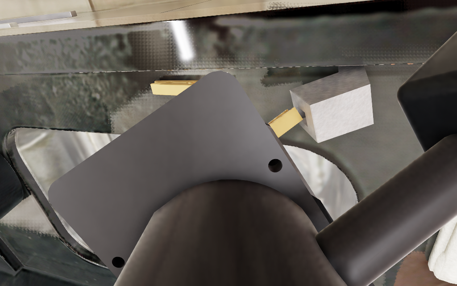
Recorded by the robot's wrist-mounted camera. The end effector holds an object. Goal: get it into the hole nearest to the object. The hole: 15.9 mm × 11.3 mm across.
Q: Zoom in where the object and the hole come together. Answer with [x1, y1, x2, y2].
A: [240, 60, 340, 160]
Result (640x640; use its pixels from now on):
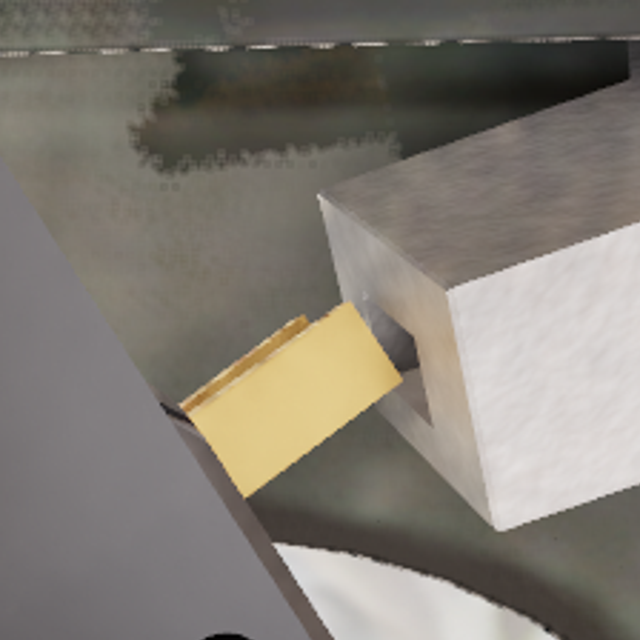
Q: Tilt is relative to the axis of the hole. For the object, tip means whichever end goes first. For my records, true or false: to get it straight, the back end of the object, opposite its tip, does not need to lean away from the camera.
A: False
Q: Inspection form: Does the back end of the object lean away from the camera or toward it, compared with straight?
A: The back end leans 10° toward the camera.
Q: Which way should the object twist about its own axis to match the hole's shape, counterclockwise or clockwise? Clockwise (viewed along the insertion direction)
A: clockwise
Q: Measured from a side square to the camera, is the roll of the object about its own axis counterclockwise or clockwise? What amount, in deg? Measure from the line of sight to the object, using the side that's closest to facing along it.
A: 10 degrees clockwise
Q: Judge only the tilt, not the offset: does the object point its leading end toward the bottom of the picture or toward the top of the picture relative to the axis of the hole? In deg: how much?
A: 17 degrees up
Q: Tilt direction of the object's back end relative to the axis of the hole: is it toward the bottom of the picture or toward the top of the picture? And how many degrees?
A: 17 degrees down
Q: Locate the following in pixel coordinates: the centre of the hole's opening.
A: (397, 359)
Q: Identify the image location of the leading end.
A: (347, 347)
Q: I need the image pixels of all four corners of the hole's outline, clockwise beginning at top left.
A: (363, 292), (414, 336), (433, 429), (382, 379)
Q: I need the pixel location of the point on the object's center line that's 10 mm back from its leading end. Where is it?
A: (278, 399)
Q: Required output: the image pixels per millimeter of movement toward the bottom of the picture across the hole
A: 9.0
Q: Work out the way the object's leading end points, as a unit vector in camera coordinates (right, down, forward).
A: [0.80, -0.59, 0.13]
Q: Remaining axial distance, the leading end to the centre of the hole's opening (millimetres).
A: 5 mm
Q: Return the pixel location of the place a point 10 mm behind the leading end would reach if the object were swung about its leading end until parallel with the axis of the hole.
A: (262, 377)
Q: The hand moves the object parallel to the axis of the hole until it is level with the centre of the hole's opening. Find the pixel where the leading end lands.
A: (387, 333)
